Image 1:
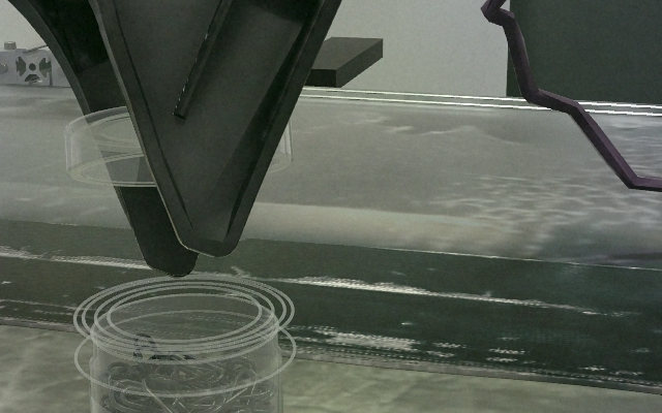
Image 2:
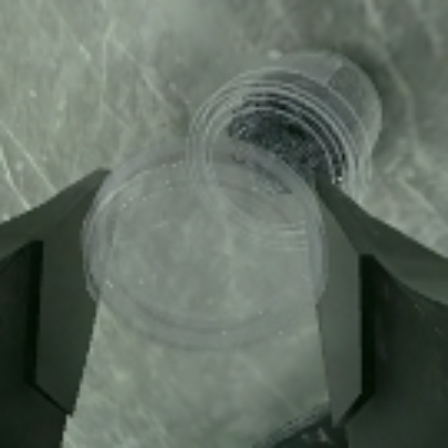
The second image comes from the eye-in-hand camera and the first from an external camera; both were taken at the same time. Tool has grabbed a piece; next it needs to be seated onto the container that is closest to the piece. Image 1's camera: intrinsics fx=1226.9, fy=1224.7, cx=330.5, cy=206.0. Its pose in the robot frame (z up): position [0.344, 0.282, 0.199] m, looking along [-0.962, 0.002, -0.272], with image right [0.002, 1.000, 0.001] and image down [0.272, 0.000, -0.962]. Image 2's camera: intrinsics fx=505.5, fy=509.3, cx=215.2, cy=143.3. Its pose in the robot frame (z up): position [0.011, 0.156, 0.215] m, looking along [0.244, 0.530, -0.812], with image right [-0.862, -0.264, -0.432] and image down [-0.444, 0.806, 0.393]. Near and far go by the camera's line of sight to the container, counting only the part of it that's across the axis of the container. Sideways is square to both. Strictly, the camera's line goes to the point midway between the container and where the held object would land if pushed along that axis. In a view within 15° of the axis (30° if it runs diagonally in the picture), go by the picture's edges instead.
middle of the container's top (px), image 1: (184, 309)
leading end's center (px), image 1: (181, 169)
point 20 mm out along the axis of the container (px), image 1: (182, 239)
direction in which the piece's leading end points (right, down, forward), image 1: [0.08, 0.99, -0.12]
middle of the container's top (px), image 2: (267, 171)
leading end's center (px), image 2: (205, 237)
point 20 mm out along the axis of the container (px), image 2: (243, 201)
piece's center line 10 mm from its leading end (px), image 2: (203, 264)
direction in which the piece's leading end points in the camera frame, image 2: [0.05, -0.47, 0.88]
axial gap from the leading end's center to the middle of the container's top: 39.6 mm
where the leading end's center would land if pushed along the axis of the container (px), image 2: (261, 169)
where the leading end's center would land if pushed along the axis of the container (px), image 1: (186, 312)
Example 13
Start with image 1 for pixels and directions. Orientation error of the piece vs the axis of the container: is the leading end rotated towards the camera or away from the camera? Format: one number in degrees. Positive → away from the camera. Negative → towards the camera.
-23.0
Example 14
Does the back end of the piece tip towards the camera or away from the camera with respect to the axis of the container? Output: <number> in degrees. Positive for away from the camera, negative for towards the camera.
23.0
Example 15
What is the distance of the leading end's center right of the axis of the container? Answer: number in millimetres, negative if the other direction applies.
0.3
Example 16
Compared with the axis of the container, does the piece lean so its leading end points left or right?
right
